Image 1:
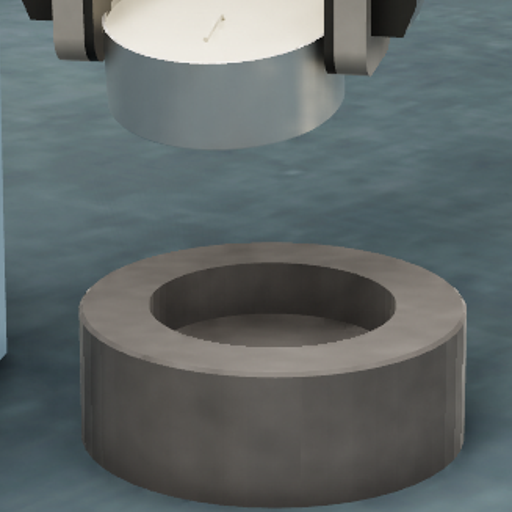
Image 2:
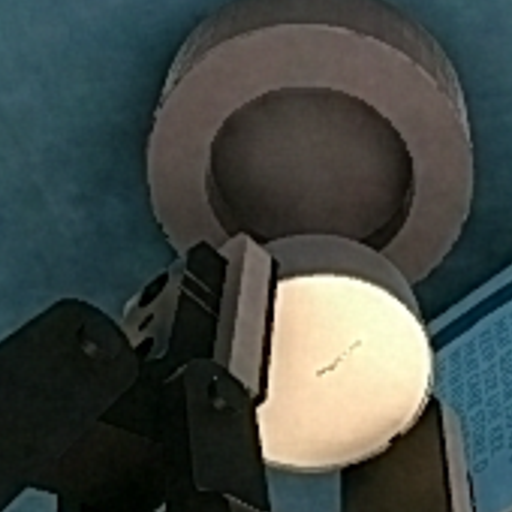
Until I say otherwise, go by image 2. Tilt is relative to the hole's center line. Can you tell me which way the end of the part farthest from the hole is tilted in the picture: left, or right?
Right

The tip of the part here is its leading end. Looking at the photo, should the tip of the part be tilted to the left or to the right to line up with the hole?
To the right.

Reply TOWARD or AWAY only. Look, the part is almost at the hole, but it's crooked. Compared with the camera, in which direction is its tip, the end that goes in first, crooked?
AWAY

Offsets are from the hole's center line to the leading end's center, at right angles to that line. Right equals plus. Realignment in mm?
-2.3 mm

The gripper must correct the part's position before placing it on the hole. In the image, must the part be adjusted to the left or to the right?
To the left

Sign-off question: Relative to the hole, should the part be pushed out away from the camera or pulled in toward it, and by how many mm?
In toward the camera, 11.3 mm

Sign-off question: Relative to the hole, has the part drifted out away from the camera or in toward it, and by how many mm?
Out away from the camera, 11.3 mm
